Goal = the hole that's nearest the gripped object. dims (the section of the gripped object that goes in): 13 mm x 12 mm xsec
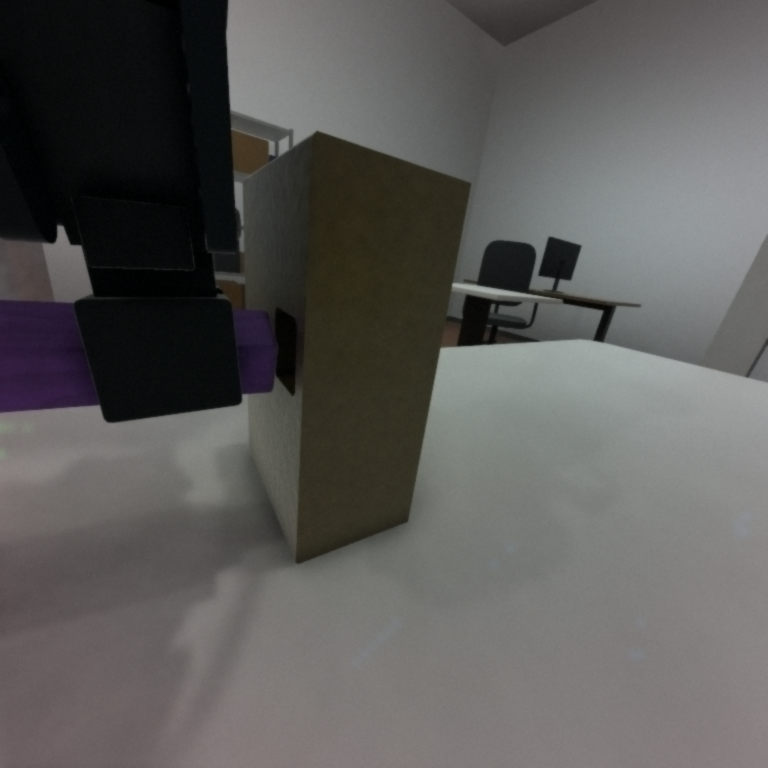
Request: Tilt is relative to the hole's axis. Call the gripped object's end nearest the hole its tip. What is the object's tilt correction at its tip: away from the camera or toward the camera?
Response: The tip needs 3.5° away from the camera.
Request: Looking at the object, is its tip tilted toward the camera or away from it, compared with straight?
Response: toward
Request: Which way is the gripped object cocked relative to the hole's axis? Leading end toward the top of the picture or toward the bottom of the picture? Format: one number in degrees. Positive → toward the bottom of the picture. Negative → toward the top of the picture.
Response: 0.9
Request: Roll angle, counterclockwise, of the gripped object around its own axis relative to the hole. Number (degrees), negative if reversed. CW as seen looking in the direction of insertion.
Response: -24.4
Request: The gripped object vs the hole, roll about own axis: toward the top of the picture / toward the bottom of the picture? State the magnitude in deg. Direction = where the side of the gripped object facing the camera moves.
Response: down, 24.4 deg
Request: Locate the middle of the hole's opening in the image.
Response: (284, 350)
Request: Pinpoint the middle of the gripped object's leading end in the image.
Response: (271, 352)
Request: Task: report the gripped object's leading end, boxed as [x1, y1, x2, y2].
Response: [264, 307, 279, 395]
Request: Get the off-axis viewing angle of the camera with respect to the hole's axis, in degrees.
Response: 74.3 deg
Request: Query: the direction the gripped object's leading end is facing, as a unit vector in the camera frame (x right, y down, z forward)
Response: [0.87, -0.07, 0.48]
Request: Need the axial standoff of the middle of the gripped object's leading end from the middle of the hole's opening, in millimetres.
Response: 2.7 mm
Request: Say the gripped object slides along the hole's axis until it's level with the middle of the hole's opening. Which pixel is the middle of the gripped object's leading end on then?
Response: (284, 351)
